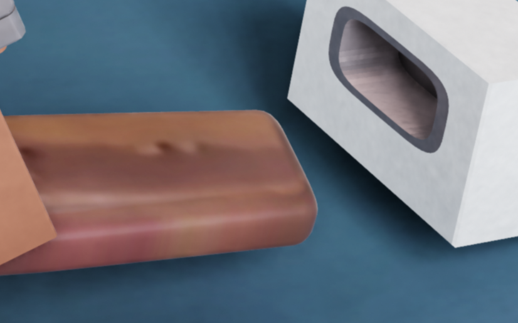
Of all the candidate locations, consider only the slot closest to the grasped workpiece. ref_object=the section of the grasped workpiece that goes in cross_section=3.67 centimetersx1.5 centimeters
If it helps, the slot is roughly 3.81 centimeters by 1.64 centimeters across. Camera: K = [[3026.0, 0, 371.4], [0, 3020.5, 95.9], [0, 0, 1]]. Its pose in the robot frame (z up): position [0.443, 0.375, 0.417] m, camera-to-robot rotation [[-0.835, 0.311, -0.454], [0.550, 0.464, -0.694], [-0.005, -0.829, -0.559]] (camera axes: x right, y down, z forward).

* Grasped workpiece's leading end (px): [295, 175]
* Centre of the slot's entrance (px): [387, 78]
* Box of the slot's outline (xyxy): [339, 19, 437, 138]
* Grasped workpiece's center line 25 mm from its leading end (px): [189, 182]
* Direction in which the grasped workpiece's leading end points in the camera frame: [0.91, -0.05, 0.41]
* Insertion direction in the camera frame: [0.82, -0.12, 0.57]
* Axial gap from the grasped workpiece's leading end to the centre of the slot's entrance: 26.2 mm
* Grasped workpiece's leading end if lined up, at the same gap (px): [290, 92]
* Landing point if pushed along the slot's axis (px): [391, 160]

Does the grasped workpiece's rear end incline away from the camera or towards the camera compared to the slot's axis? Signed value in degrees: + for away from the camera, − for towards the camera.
10

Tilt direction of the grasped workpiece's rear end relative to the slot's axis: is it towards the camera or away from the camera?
Away

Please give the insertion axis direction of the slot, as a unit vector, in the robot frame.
[-0.98, 0.00, -0.22]

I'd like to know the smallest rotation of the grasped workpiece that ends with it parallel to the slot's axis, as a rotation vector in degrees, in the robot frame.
[-3, -1, 11]

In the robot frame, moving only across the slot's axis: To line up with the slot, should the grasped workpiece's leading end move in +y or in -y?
-y

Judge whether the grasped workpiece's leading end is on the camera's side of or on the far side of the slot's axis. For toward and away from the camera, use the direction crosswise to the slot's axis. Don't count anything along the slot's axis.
Far side

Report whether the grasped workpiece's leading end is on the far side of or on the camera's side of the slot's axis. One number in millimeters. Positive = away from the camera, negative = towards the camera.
3.1

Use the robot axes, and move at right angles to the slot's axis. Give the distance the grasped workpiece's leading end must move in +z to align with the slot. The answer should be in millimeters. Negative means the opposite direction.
16.7

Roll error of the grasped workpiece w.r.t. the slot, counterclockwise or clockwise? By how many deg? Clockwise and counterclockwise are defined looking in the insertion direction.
11° clockwise

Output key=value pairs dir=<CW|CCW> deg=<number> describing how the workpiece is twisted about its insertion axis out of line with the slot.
dir=CW deg=11

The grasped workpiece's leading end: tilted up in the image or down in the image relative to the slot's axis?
Down

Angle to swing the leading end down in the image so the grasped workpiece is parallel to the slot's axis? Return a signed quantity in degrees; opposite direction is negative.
-5
